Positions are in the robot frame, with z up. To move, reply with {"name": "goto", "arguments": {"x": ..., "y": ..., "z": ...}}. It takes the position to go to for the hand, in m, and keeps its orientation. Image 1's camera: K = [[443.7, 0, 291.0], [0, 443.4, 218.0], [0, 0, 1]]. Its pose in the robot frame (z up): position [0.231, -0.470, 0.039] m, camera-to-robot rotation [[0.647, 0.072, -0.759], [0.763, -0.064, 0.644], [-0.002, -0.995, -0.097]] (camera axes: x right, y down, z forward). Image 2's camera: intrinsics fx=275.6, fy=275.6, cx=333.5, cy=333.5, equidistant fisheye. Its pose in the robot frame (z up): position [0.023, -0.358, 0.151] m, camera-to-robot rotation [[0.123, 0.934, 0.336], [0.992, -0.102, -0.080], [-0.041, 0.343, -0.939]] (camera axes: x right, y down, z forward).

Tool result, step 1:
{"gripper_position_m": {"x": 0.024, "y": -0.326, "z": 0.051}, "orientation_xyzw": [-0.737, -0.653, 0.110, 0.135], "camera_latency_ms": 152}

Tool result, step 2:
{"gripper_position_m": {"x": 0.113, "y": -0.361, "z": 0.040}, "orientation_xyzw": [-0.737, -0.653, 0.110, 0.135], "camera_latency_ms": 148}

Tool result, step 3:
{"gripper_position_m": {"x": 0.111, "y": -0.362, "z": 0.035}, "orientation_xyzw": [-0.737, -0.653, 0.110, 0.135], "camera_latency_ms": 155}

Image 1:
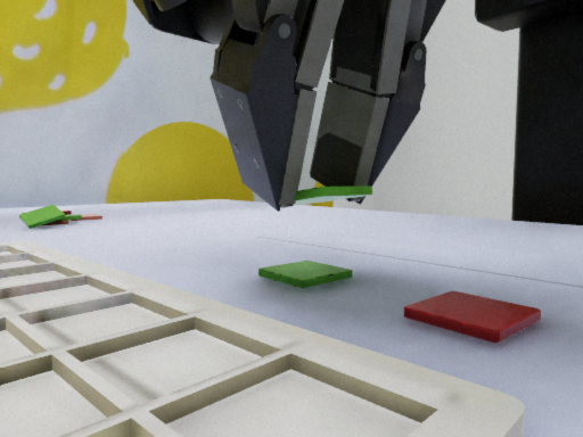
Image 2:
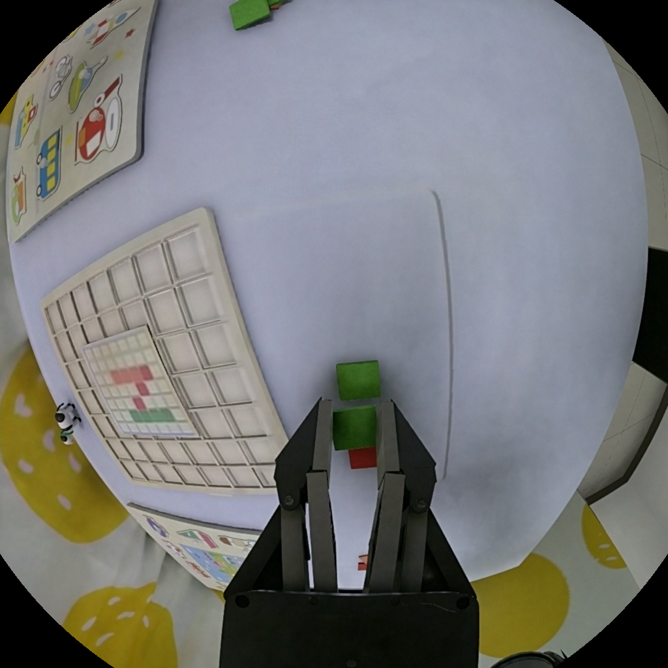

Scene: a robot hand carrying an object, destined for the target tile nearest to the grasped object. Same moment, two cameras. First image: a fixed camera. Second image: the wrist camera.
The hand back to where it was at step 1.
{"name": "goto", "arguments": {"x": 0.024, "y": -0.326, "z": 0.051}}

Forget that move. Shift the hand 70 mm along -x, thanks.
{"name": "goto", "arguments": {"x": 0.041, "y": -0.362, "z": 0.035}}
